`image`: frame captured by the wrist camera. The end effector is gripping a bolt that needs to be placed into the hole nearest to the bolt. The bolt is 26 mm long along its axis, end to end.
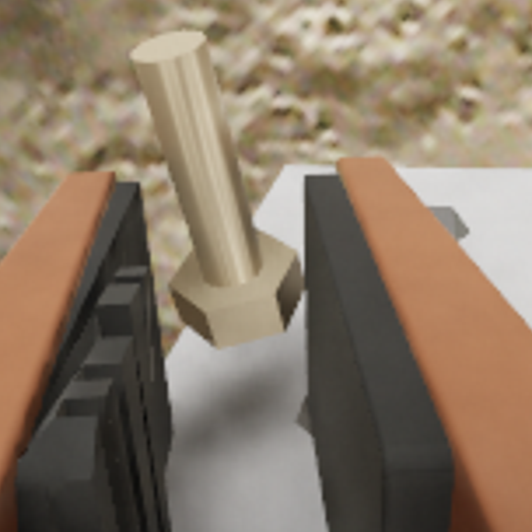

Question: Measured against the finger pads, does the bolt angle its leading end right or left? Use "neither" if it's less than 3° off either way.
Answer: right
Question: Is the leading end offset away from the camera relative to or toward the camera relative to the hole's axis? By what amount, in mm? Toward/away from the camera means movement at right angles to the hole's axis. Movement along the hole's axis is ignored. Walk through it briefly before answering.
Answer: Leading end at (243, 304), hole at (363, 404)
Gap along the axis ≈ 15.9 mm
Pushed straight in, it lands at (276, 413)
Its miss has a component of 12.3 px away from the camera
Scale that way ≈ 7.26 px/mm
Offset = 12.3 / 7.26 = 1.7 mm
=> away, 1.7 mm
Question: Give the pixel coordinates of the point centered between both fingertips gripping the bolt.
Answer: (235, 303)
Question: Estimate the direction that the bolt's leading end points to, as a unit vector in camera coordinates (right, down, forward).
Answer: [0.21, 0.80, 0.56]
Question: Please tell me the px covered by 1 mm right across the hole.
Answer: 9.5
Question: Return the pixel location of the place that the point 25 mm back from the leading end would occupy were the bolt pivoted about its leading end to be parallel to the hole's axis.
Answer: (169, 60)
